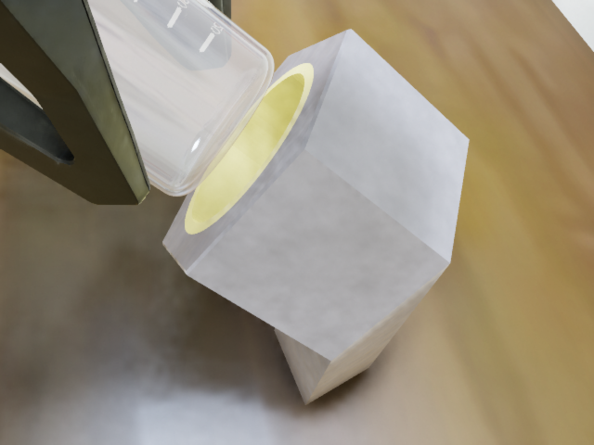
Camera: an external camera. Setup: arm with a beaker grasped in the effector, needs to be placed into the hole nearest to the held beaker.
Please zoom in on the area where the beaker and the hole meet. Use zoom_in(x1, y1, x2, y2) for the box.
zoom_in(50, 0, 390, 340)
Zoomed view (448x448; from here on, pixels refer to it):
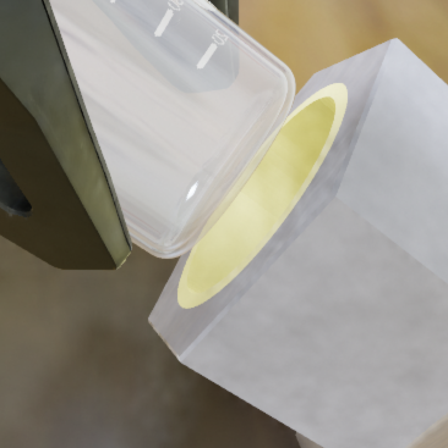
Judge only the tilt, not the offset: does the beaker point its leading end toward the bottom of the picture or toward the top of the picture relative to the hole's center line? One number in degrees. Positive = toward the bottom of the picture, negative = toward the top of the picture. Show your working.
Leading end at x=237, y=174
30 mm back along its center line: x=90, y=68
If it were straight, that would be at x=91, y=65
The difference has a component of 2.8 px toward the bottom of the picture
At about 6.02 px/mm, that's 2.8 / 6.02 = 0.5 mm
Its back end leans asin(0.5 / 30) = 1° that way, so its leading end points toward the top of the picture
So: -1
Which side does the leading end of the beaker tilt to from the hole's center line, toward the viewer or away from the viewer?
toward
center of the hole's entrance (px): x=257, y=193
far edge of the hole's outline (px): x=238, y=179
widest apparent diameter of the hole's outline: 240 px
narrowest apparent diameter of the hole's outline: 55 px
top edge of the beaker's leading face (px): x=299, y=86
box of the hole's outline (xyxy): [186, 97, 335, 293]
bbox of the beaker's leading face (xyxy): [176, 86, 302, 262]
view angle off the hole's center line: 77°
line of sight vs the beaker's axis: 83°
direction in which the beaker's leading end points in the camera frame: [0.78, 0.54, 0.31]
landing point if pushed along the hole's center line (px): x=259, y=190
